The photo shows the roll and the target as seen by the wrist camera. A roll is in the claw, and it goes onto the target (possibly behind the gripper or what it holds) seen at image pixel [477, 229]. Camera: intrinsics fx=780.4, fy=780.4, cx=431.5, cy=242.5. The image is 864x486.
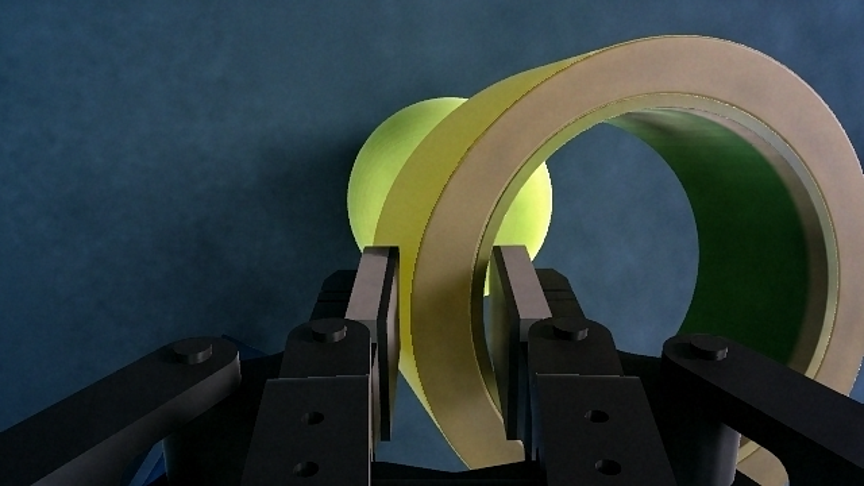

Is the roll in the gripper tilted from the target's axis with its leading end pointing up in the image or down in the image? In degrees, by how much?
down, 11°

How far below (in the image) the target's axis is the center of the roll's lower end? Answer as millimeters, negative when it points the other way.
+3.4
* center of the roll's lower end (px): (568, 262)
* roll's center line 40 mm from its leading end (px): (642, 288)
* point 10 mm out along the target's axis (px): (488, 239)
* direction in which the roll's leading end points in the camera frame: [-0.22, -0.11, 0.97]
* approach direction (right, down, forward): [-0.23, -0.30, 0.93]
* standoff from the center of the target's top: 23.1 mm
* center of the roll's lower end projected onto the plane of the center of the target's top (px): (537, 236)
